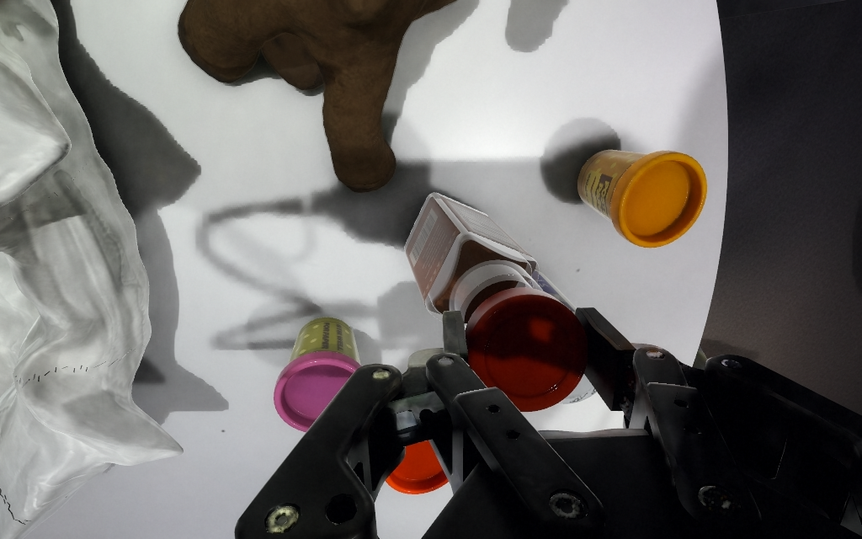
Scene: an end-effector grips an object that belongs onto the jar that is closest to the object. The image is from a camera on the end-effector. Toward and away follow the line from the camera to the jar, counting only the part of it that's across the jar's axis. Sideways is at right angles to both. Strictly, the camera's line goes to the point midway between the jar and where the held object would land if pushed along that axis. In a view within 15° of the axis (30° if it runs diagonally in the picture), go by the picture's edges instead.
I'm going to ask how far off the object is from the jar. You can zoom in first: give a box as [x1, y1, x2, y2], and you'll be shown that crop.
[390, 230, 600, 440]
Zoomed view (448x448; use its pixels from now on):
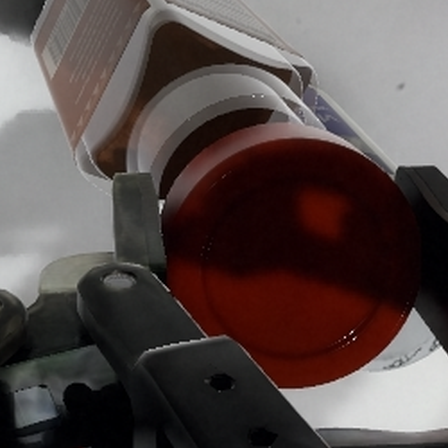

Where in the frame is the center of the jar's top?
[242, 187]

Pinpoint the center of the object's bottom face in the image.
[277, 242]

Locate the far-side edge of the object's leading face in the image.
[341, 337]

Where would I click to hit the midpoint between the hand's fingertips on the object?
[269, 211]

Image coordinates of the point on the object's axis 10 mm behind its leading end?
[289, 260]

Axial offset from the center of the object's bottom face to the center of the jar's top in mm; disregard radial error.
10.4 mm

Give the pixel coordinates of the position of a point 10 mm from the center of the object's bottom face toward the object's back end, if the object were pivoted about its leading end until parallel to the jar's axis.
[298, 274]

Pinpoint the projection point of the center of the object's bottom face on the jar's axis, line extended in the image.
[262, 217]

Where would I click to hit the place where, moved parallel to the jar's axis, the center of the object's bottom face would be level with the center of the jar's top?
[256, 212]

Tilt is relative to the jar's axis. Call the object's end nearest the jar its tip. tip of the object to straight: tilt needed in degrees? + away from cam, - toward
-19°

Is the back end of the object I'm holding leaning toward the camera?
Yes.

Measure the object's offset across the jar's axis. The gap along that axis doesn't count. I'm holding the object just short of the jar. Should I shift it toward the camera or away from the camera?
I should shift it toward the camera.

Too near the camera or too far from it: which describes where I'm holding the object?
Too far from it.
